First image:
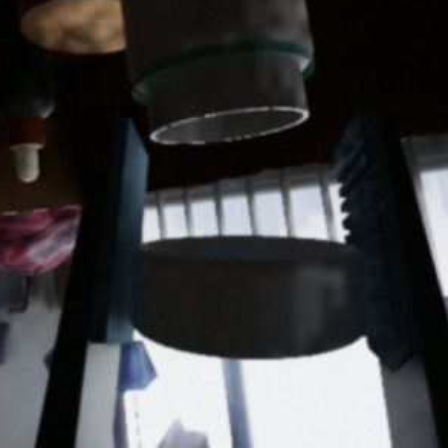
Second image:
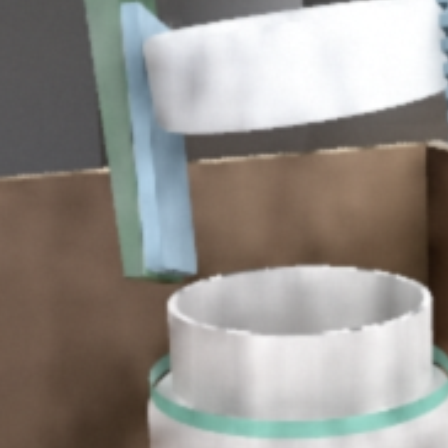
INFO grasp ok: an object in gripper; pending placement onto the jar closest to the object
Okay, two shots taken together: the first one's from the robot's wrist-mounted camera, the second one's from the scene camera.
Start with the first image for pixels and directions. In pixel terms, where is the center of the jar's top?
(229, 128)

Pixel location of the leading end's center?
(244, 244)

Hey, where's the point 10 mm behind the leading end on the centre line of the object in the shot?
(245, 291)

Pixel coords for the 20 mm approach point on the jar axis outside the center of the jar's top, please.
(239, 201)

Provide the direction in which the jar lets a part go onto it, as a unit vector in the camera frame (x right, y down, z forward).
[-0.13, -0.98, 0.15]

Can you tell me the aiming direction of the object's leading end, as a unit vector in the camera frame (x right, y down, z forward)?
[0.00, -0.99, 0.13]

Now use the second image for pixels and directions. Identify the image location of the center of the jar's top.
(300, 297)

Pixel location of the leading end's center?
(305, 106)

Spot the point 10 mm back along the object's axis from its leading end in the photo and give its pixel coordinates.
(296, 48)

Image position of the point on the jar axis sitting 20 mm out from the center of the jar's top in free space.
(297, 177)

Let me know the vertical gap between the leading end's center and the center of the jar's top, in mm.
29

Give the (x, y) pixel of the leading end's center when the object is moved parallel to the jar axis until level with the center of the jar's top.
(310, 272)

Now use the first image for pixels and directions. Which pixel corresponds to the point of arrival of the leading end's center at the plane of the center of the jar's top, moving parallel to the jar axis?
(226, 116)

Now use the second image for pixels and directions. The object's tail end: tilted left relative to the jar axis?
yes

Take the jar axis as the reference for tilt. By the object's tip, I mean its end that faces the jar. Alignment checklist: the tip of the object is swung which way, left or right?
right

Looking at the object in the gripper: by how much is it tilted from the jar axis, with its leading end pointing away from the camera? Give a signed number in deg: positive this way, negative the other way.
-1

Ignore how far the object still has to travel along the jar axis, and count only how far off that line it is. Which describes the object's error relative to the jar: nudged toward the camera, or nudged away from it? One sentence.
It's nudged away from the camera.

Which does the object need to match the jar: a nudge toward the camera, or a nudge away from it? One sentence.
It needs a nudge toward the camera.
